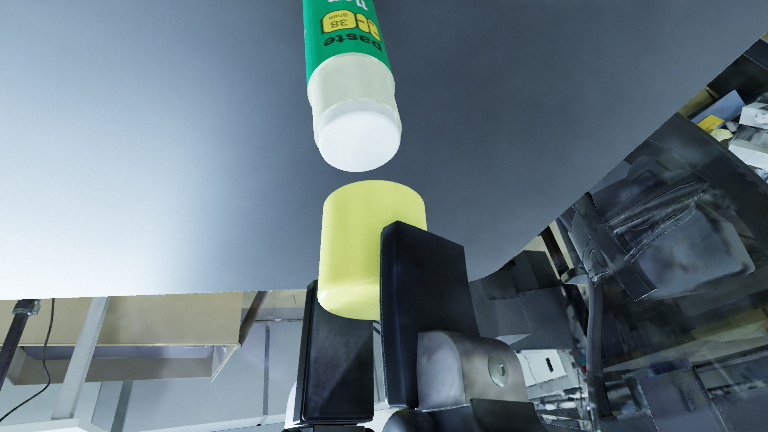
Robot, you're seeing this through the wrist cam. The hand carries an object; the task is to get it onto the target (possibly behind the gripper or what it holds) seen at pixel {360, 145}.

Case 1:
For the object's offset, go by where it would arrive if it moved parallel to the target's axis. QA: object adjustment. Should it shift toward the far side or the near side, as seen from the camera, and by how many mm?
Near side, 13 mm

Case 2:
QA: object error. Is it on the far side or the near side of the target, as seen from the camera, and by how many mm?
Far side, 13 mm

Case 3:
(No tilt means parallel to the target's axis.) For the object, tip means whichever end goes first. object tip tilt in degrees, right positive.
7

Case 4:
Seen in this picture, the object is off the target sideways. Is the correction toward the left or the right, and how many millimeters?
Toward the left, 1 mm
